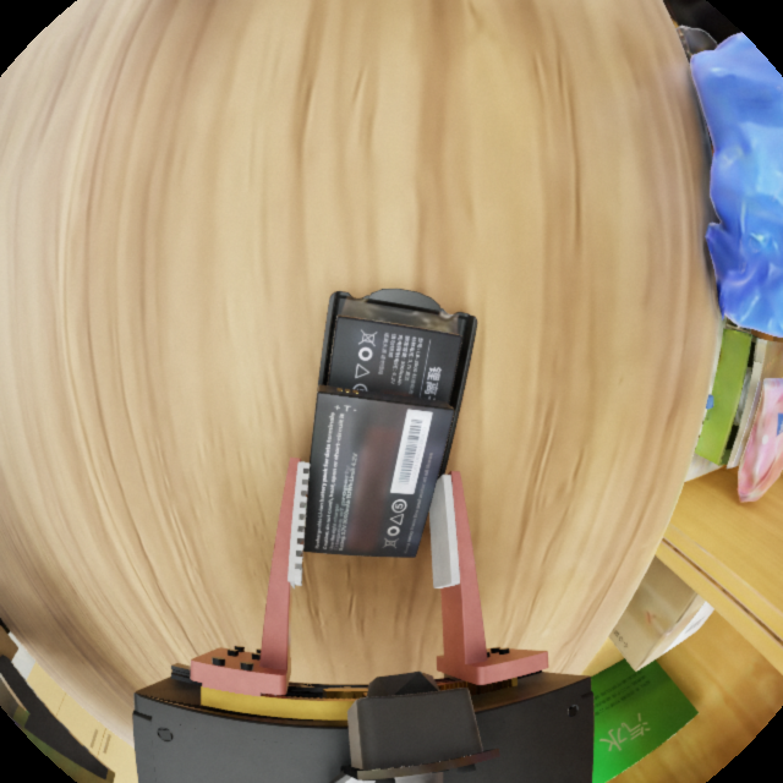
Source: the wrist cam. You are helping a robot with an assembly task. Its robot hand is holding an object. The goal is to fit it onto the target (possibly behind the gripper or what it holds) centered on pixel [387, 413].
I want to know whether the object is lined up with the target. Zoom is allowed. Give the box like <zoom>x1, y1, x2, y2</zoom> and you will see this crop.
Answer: <zoom>90, 290, 470, 670</zoom>
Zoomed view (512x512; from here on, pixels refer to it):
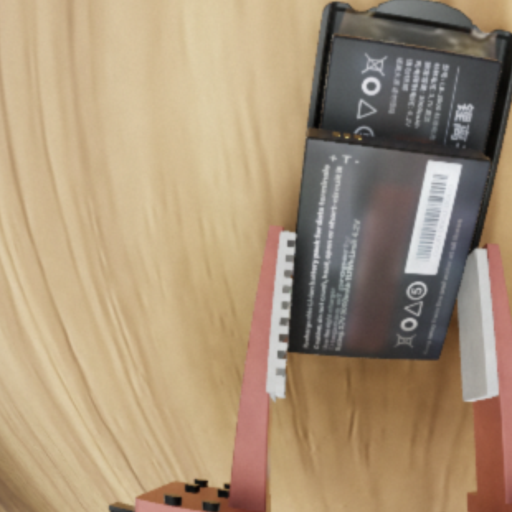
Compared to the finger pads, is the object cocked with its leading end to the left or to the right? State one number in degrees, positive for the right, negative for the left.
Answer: 0
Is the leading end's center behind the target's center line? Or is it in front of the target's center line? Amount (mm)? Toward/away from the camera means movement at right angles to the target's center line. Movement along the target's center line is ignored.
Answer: 21.1 mm behind
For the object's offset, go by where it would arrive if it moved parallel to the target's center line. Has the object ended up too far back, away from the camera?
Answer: Yes
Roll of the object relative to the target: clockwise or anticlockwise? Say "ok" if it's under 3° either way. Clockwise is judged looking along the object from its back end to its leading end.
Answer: ok
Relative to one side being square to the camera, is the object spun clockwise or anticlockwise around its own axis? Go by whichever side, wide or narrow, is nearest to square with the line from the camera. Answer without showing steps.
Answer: clockwise
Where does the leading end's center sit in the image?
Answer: [377, 249]
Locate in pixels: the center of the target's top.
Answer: [401, 166]
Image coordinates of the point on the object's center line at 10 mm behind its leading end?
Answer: [381, 267]
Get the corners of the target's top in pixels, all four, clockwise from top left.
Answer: [331, 33], [504, 60], [458, 273], [304, 263]
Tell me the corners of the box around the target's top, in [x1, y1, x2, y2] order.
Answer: [304, 33, 504, 273]
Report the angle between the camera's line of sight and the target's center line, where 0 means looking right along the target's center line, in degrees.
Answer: 21
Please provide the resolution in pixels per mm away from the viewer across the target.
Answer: 3.2
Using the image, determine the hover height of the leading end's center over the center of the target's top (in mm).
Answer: 4.6
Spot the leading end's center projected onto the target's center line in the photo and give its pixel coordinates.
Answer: [403, 172]
